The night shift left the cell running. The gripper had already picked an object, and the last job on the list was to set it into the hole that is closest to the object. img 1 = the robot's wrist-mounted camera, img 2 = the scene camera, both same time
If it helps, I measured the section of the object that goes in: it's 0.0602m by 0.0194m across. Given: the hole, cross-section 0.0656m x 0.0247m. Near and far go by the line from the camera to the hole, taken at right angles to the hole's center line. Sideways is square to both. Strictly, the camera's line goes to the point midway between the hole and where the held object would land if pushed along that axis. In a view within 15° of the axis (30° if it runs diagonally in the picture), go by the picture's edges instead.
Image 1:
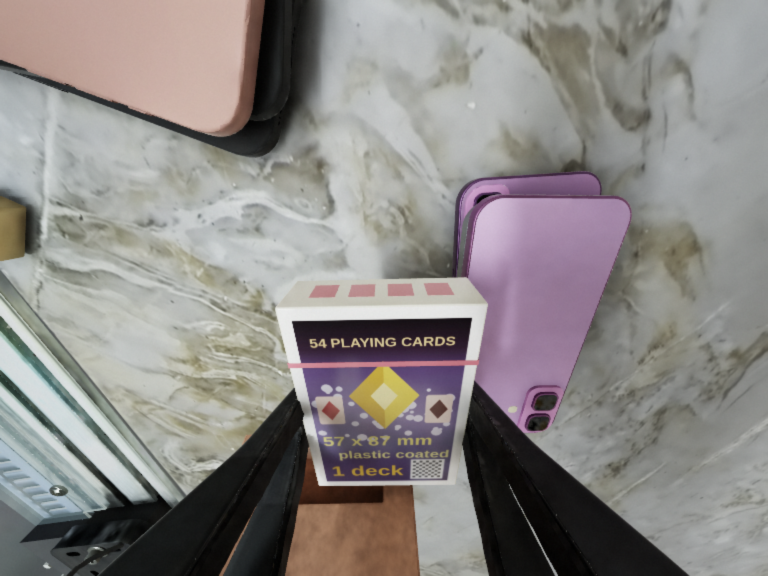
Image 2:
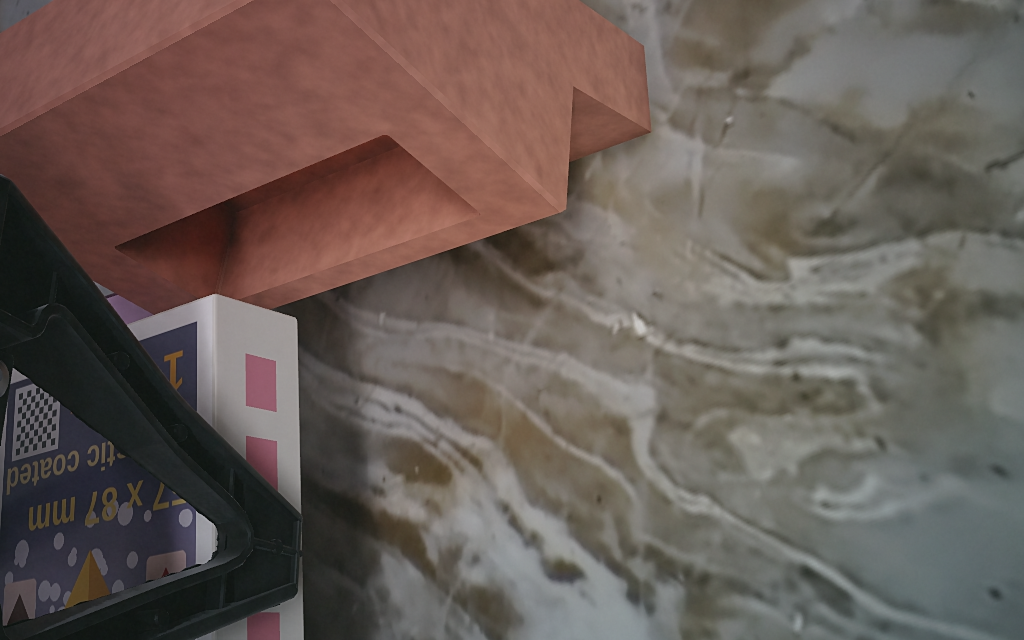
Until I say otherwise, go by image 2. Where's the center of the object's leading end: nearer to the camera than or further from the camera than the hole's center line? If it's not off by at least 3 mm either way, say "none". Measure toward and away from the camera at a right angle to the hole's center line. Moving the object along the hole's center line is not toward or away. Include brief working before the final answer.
Image 2: leading end at [142, 343], hole at [289, 231]
Image 1: leading end at [386, 462], hole at [318, 472]
Let g be the gap along the axis, d the offset away from image 2's camera, and s the offset to the right in image 2
s ≈ -20.6 mm
In image 2 it looks 25.7 mm out along the axis: 0.85 g + 0.53 d + 0.03 s = 25.7
In image 1 it looks 24.9 mm across the axis (right is positive): 0.99 d + 0.14 s = 24.9
Solving: g = 13.5 mm, d = 28.1 mm
Answer: Further
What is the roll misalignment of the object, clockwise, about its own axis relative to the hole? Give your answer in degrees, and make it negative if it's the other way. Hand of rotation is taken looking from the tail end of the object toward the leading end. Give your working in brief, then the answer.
Across its leading end, its midline runs from [97, 333] to [183, 353]
Matched to the hole, that would run from [97, 333] to [184, 353]
So it's rolled about 1° clockwise
Answer: 1
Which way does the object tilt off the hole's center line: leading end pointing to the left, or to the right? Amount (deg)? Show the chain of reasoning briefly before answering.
Leading end at [142, 343]
30 mm back along its center line: [138, 506]
If it were straight, that would be at [102, 497]
The difference has a component of 36.2 px to the right
At about 5.99 px/mm, that's 36.2 / 5.99 = 6.0 mm
Its tail end leans asin(6.0 / 30) = 12° that way, so its leading end points to the left
Answer: Left, 12°
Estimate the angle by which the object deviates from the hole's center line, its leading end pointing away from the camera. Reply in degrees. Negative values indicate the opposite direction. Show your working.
If it were straight, the object would be seen about 65° from end-on
It's seen about 73° from end-on
Its tail end leans 73 - 65 = 8° further from the camera, so its leading end points nearer to the camera
Answer: -8
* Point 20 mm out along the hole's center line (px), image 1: [310, 459]
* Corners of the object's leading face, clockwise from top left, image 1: [327, 442], [445, 441], [455, 485], [318, 486]
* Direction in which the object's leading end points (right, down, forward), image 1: [0.02, 0.91, 0.42]
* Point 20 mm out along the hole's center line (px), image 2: [269, 332]
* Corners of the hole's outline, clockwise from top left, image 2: [112, 247], [386, 133], [482, 214], [214, 307]
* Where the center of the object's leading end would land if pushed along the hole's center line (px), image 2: [158, 281]
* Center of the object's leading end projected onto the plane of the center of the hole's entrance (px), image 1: [387, 470]
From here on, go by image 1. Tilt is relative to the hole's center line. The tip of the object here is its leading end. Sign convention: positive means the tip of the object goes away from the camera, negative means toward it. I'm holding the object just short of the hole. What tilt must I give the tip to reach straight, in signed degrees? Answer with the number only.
13
